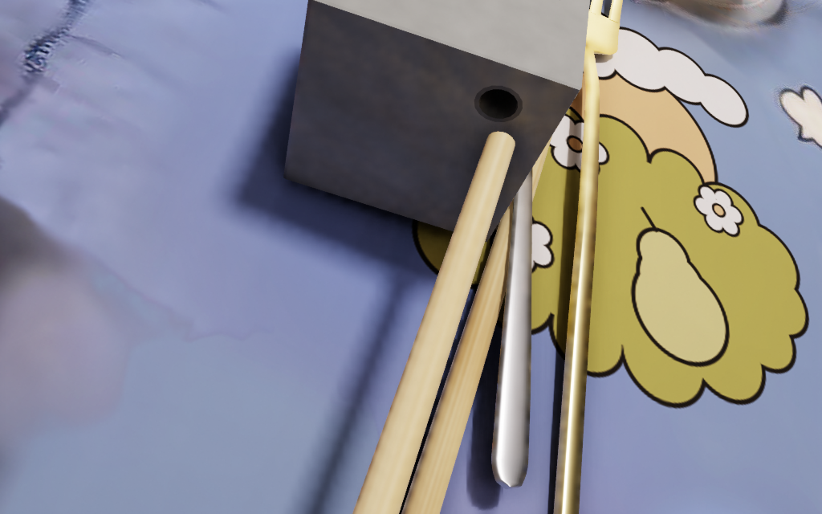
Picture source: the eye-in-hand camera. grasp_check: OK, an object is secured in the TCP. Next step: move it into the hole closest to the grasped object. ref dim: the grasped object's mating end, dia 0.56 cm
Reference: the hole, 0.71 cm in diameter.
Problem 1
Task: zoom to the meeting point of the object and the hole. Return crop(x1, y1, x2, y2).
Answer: crop(420, 30, 620, 230)
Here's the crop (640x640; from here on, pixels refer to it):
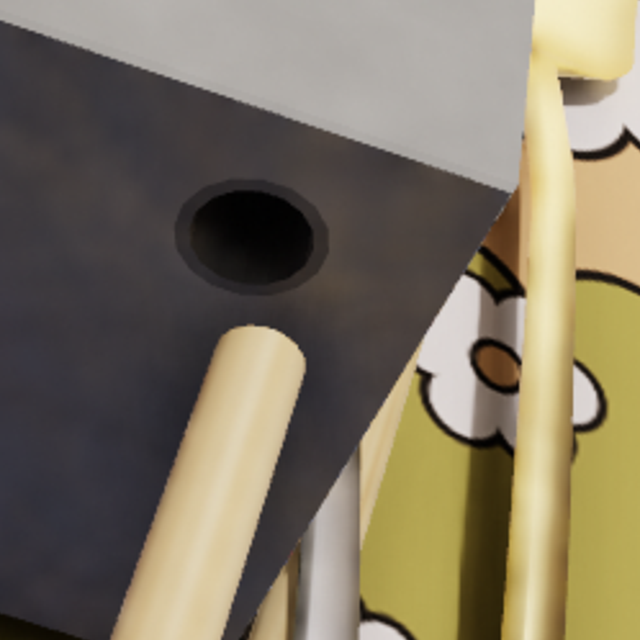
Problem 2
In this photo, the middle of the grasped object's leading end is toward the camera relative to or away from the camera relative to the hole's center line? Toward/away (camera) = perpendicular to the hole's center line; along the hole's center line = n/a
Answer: Away
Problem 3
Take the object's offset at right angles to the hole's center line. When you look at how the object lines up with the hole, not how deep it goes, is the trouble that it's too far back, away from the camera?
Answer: Yes
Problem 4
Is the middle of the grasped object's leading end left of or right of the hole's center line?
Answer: Right
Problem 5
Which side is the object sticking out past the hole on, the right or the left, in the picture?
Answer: right
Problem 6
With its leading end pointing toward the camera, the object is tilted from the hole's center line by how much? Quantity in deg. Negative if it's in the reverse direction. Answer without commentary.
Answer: 0
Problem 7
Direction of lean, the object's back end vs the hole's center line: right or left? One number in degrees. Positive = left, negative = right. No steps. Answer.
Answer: 6
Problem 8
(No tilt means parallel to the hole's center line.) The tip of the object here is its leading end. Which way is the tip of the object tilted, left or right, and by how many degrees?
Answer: Right, 6 degrees
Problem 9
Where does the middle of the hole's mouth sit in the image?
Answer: (251, 238)
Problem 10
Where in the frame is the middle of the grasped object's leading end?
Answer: (263, 350)
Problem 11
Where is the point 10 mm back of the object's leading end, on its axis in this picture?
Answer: (221, 474)
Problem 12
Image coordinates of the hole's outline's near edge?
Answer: (259, 191)
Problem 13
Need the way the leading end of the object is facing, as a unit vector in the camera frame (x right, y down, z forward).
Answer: [0.31, -0.79, 0.53]
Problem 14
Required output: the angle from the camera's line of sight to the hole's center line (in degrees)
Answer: 43
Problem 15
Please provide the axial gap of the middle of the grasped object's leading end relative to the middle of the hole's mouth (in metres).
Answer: 0.004
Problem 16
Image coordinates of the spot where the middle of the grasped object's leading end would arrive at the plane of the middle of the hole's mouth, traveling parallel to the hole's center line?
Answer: (271, 306)
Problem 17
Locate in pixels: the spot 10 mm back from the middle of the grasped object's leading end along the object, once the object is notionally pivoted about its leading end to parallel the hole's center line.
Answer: (240, 477)
